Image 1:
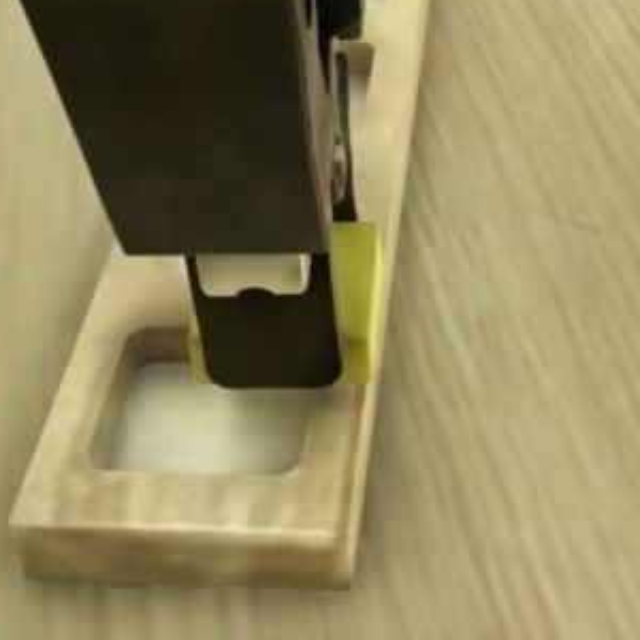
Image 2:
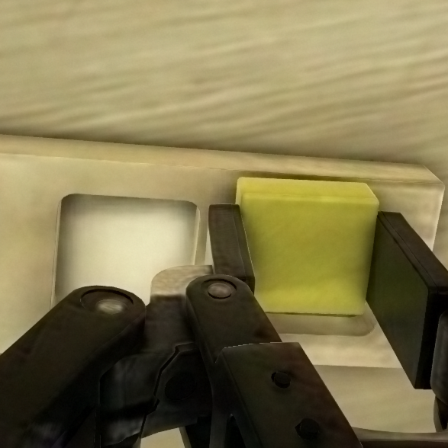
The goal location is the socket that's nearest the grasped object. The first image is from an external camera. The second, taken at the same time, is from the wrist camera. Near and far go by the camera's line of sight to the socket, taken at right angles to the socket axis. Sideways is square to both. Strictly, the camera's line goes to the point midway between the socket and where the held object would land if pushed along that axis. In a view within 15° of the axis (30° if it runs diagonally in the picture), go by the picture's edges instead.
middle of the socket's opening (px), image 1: [208, 395]
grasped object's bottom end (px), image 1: [293, 325]
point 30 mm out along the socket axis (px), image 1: [184, 261]
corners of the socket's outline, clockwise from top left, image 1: [129, 325], [325, 329], [298, 475], [81, 469]
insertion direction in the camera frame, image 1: [0.05, 0.78, 0.63]
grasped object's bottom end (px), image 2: [296, 234]
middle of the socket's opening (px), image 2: [319, 273]
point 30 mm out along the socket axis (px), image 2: [354, 343]
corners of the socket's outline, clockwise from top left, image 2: [261, 204], [396, 213], [373, 337], [244, 332]
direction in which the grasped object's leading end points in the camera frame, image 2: [-0.06, -0.21, 0.97]
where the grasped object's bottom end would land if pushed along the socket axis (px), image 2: [289, 220]
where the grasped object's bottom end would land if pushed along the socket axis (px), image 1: [297, 358]

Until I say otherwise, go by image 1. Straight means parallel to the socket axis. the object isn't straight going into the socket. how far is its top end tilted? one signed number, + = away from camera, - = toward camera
+2°

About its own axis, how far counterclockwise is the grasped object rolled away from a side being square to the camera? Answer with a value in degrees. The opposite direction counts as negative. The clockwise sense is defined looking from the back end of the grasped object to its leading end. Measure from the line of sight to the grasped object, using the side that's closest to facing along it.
-11

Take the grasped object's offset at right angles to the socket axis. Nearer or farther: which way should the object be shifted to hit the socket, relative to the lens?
Nearer

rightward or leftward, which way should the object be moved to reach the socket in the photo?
leftward

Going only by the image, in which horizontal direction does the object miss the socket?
Rightward

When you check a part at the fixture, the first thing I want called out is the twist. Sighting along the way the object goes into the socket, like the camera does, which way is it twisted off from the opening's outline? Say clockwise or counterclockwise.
counterclockwise

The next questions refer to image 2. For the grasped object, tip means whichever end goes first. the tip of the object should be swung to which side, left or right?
left

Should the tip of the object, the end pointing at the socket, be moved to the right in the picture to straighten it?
No
